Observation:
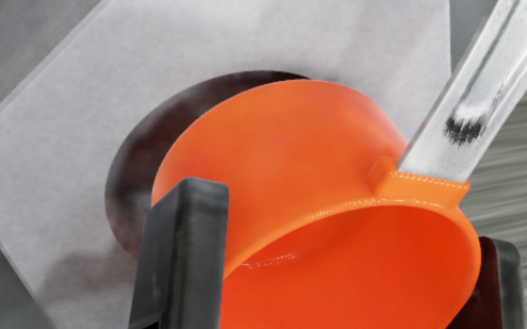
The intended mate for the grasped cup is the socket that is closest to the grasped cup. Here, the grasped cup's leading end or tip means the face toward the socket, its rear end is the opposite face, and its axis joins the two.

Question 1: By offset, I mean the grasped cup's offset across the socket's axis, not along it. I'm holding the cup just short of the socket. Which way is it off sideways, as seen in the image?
Right.
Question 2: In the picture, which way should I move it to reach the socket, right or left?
left
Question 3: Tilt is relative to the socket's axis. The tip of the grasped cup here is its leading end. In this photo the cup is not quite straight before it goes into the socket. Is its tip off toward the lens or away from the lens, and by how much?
Toward the lens, 2.8°
